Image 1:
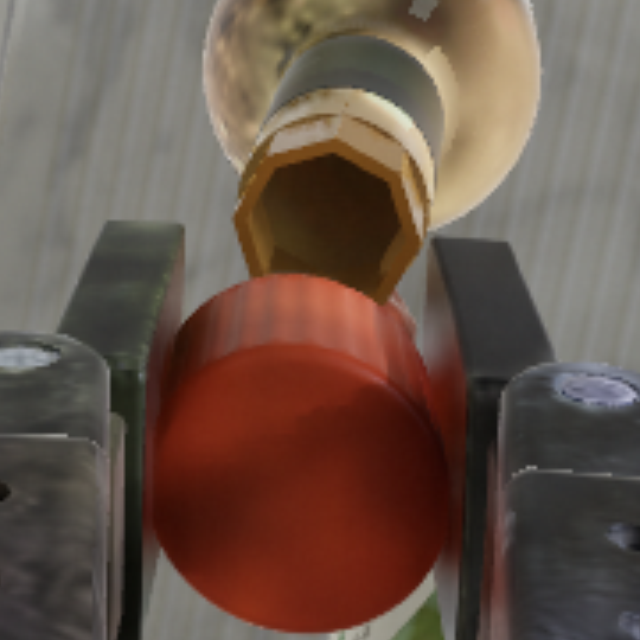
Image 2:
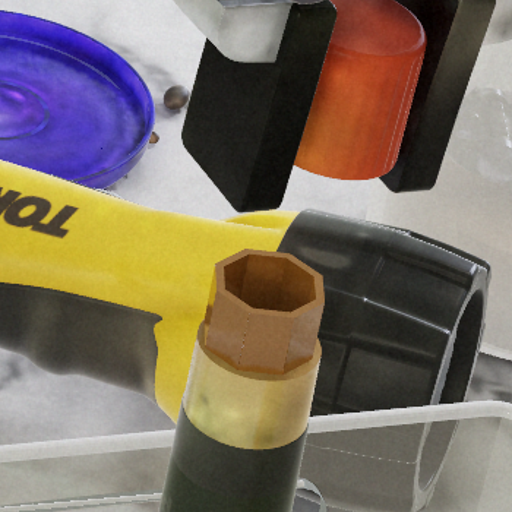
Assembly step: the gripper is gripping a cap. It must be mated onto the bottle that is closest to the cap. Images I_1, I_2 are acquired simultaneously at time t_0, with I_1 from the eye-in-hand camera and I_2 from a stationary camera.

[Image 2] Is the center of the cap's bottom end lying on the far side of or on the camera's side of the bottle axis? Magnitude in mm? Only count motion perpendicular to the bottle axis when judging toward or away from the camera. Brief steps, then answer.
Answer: Image 2: leading end at (323, 138), bottle at (269, 283)
Image 1: leading end at (295, 403), bottle at (325, 230)
Let g be the gap along the axis, d the offset away from image 2's camera, and s the offset to the right in image 2
s ≈ 3.7 mm
In image 2 it looks 23.5 mm out along the axis: 0.82 g + 0.58 d = 23.5
In image 1 it looks 14.5 mm out along the axis: 0.27 g - 0.89 d + 0.37 s = 14.5
Solving: g = 32.2 mm, d = -5.0 mm
So: Camera's side, 5.0 mm

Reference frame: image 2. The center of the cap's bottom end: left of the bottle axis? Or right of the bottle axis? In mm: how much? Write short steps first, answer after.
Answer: Leading end at (323, 138), bottle at (269, 283)
Gap along the axis ≈ 32.2 mm
Pushed straight on, it lands at (288, 304)
Its miss has a component of 23.1 px right
Scale that way ≈ 6.25 px/mm
Offset = 23.1 / 6.25 = 3.7 mm
So: Right, 3.7 mm

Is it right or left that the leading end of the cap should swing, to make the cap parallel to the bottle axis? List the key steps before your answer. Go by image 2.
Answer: Leading end at (323, 138)
20 mm back along its center line: (360, 30)
If it were straight, that would be at (347, 29)
The difference has a component of 13.5 px right
At about 6.6 px/mm, that's 13.5 / 6.6 = 2.0 mm
Its rear end leans asin(2.0 / 20) = 6° that way, so its leading end points left
So: Right

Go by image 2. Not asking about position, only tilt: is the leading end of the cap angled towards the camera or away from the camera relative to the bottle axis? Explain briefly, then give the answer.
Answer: Leading end at (323, 138)
20 mm back along its center line: (360, 30)
If it were straight, that would be at (347, 29)
The difference has a component of 2.4 px away from the camera
At about 3.36 px/mm, that's 2.4 / 3.36 = 0.7 mm
Its rear end leans asin(0.7 / 20) = 2° that way, so its leading end points towards the camera
So: Towards
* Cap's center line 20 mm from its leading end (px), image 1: (298, 511)
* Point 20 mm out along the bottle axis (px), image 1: (308, 289)
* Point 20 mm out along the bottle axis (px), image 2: (290, 181)
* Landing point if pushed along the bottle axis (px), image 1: (324, 289)

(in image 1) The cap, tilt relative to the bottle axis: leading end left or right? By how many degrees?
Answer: Left, 6°
